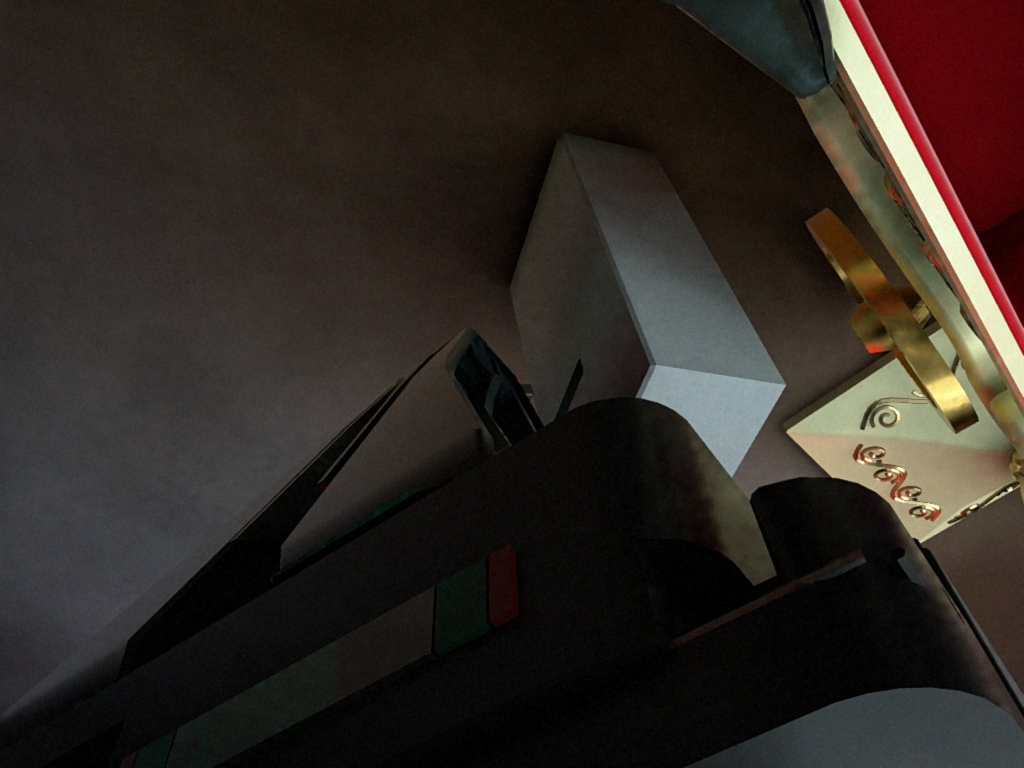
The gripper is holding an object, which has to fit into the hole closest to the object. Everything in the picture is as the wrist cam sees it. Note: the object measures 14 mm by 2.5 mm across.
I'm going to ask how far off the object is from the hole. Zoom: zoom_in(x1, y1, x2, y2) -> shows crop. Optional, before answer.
zoom_in(470, 350, 620, 500)
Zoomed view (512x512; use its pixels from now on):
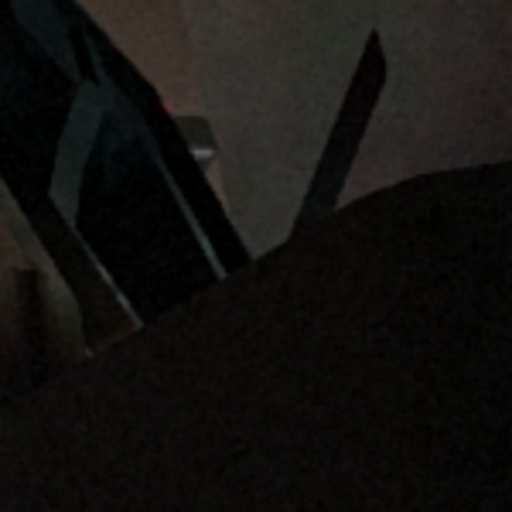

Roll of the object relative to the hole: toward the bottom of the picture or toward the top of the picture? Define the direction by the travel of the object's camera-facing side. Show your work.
Across its leading end, its midline runs from (197, 130) to (212, 170)
Matched to the hole, that would run from (196, 134) to (214, 166)
So it's rolled about 11° toward the bottom of the picture
Answer: Down

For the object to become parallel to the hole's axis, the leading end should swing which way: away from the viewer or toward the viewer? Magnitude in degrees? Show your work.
If it were straight, the object would be seen about 73° from end-on
It's seen about 61° from end-on
Its rear end leans 73 - 61 = 12° toward the viewer, so its leading end points away from the viewer
Answer: 12 degrees toward

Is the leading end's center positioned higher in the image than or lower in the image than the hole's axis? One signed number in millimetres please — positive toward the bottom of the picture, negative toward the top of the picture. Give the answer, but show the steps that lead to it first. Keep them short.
Leading end at (205, 150), hole at (333, 167)
Gap along the axis ≈ 6.8 mm
Pushed straight in, it lands at (331, 168)
Its miss has a component of 0.5 px toward the bottom of the picture
Scale that way ≈ 19.69 px/mm
Offset = 0.5 / 19.69 = 0.0 mm
Answer: 0.0
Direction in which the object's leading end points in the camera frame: [0.88, 0.02, 0.47]
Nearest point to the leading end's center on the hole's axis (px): (206, 150)
